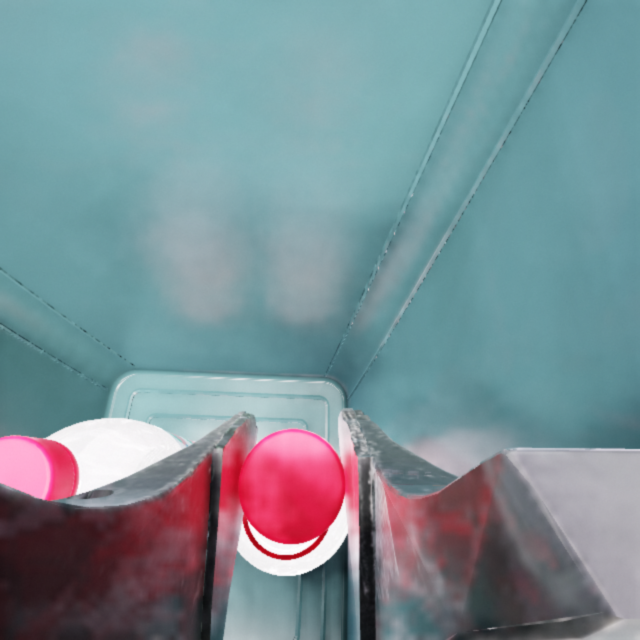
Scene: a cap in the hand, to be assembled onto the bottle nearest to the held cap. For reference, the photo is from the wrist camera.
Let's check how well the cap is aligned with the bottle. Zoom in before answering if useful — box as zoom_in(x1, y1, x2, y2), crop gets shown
zoom_in(170, 360, 410, 600)
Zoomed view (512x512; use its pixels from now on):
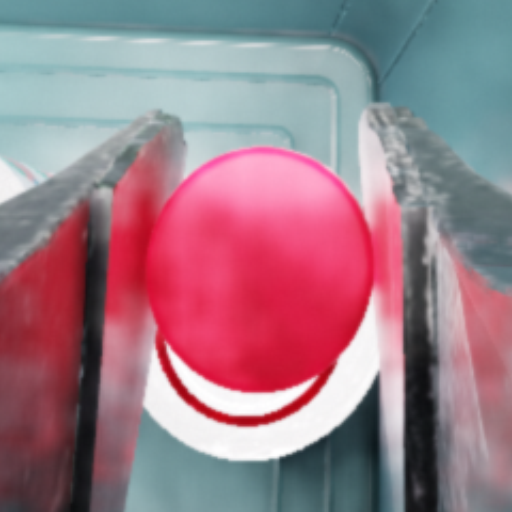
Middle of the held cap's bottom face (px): (267, 258)
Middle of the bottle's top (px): (249, 321)
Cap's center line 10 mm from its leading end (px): (261, 263)
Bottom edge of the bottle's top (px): (246, 418)
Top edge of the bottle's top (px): (251, 231)
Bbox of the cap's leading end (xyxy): [161, 148, 373, 377]
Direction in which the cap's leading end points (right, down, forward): [0.03, 0.31, 0.95]
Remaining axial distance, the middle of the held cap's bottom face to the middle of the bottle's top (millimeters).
Hard to tell when looking along the axis: probably 0 to 10 mm. A side view would help.
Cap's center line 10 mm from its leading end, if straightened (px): (267, 258)
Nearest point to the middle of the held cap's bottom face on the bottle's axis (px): (248, 322)
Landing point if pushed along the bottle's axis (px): (267, 258)
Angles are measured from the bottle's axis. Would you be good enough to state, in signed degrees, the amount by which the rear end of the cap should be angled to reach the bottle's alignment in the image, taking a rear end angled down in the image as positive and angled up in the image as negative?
-4°
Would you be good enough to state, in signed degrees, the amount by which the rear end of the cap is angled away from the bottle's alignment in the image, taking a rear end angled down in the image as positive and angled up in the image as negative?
+4°
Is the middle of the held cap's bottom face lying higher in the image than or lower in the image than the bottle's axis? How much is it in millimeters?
8.7 mm higher
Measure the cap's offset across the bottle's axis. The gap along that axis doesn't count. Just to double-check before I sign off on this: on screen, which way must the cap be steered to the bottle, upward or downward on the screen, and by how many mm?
Downward, 8.7 mm
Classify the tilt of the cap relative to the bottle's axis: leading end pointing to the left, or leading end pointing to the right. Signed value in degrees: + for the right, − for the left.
5
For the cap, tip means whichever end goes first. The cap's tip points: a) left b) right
b
